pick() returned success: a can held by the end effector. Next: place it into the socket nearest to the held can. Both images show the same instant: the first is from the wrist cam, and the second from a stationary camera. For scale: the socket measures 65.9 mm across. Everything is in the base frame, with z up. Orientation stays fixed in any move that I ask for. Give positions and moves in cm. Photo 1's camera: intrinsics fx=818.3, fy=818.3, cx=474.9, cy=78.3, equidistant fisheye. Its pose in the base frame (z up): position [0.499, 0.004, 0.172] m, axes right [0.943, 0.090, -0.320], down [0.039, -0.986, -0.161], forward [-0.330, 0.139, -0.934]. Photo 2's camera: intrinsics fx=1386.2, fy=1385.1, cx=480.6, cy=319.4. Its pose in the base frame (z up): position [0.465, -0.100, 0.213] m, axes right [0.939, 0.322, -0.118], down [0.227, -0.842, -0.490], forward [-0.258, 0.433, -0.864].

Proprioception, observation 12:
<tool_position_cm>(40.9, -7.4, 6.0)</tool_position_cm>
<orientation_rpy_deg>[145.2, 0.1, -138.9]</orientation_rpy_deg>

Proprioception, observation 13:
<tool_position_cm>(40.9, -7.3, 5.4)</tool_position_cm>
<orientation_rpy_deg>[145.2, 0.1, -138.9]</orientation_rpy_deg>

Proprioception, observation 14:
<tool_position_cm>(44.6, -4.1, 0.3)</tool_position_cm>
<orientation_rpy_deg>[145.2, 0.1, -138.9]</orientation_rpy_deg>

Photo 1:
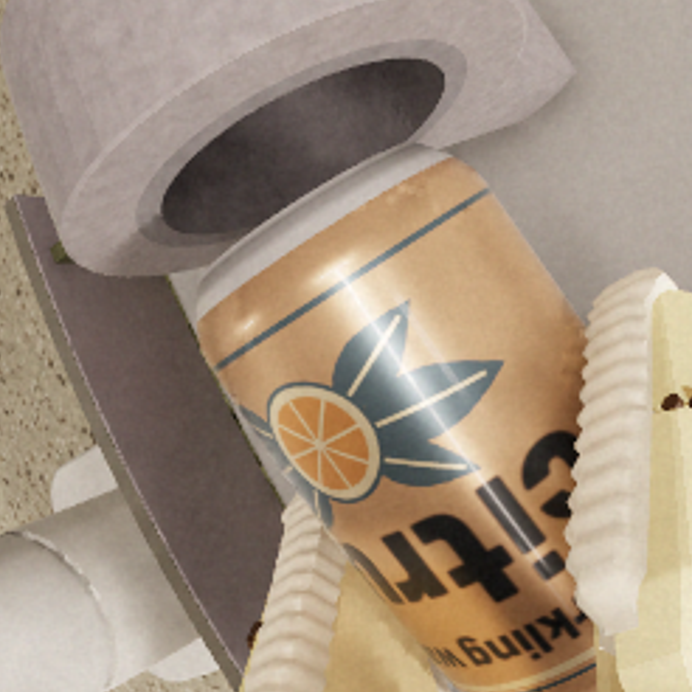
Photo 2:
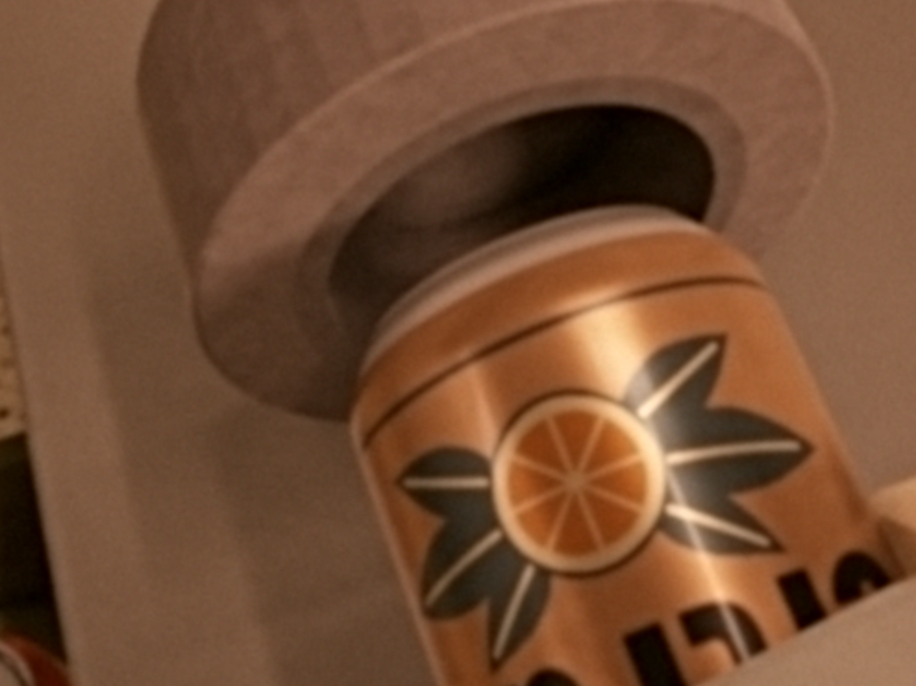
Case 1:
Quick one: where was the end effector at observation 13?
(40.9, -7.3, 5.4)
